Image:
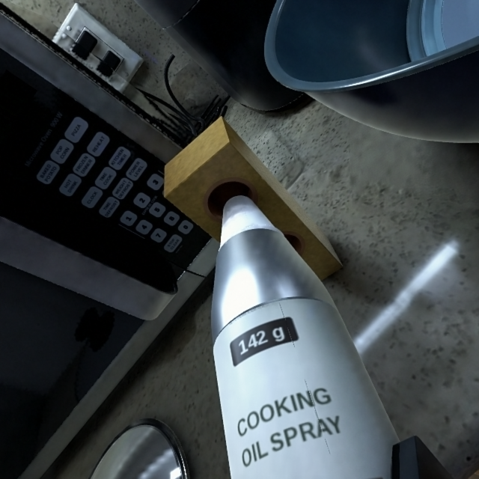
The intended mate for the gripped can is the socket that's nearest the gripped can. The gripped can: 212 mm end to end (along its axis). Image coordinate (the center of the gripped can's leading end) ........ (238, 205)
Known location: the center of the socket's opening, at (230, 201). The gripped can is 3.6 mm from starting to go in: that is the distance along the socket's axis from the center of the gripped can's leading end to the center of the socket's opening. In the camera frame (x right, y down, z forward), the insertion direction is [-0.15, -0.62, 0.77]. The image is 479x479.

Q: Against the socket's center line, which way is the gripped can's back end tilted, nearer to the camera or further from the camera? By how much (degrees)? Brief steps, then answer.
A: If it were straight, the gripped can would be seen about 35° from end-on
It's seen about 38° from end-on
Its back end leans 38 - 35 = 3° further from the camera, so its leading end points nearer to the camera
Final answer: Further, 3°
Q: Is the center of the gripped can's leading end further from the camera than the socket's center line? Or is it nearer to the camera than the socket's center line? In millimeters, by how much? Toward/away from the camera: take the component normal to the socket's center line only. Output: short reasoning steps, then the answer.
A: Leading end at (238, 205), socket at (230, 201)
Gap along the axis ≈ 3.6 mm
Pushed straight in, it lands at (237, 202)
Its miss has a component of 2.5 px further from the camera
Scale that way ≈ 1.4 px/mm
Offset = 2.5 / 1.4 = 1.8 mm
Final answer: Further, 1.8 mm
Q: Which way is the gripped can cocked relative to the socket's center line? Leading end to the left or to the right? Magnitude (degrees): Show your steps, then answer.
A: Leading end at (238, 205)
50 mm back along its center line: (256, 266)
If it were straight, that would be at (253, 262)
The difference has a component of 1.8 px to the right
At about 2.06 px/mm, that's 1.8 / 2.06 = 0.9 mm
Its back end leans asin(0.9 / 50) = 1° that way, so its leading end points to the left
Final answer: Left, 1°
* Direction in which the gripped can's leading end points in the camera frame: [-0.18, -0.66, 0.73]
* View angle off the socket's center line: 34°
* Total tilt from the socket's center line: 4°
